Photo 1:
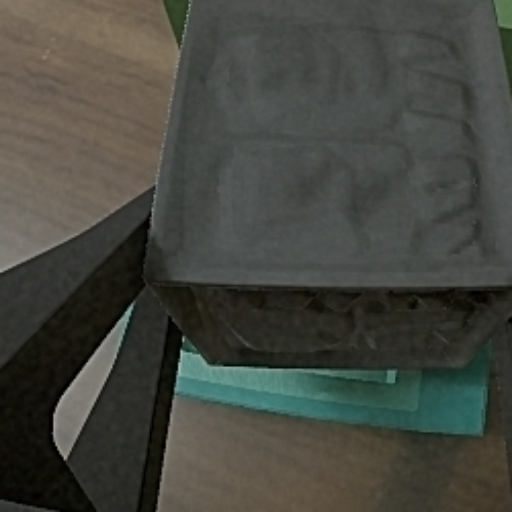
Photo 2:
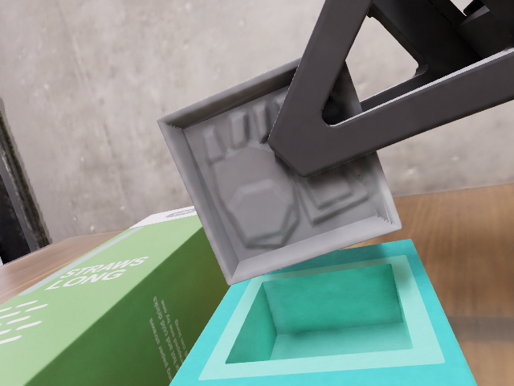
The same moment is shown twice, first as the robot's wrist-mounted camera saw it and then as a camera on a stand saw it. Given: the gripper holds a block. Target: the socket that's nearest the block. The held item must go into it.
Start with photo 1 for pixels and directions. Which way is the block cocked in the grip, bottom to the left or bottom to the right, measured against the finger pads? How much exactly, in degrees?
0.3° left

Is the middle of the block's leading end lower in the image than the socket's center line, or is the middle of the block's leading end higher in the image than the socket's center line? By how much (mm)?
3 mm lower

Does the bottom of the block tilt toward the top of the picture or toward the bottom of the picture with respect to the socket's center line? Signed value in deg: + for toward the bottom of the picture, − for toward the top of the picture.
7.1

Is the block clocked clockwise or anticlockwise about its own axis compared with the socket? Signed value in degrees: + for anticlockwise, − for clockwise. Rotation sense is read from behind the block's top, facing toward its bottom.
7.2
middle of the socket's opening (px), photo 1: (302, 266)
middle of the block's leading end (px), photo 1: (337, 251)
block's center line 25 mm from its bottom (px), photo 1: (339, 201)
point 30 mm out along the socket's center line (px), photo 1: (298, 233)
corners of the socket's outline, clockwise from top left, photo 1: (221, 157), (416, 183), (394, 383), (181, 351)
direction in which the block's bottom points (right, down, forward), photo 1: [-0.01, 0.54, 0.84]
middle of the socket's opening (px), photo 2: (319, 306)
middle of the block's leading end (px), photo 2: (309, 230)
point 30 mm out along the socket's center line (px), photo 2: (299, 226)
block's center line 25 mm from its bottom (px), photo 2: (284, 166)
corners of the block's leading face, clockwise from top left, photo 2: (250, 232), (368, 190), (403, 229), (228, 287)
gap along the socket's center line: 25 mm
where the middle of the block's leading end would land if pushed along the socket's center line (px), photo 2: (324, 294)
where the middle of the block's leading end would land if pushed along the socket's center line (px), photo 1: (335, 276)
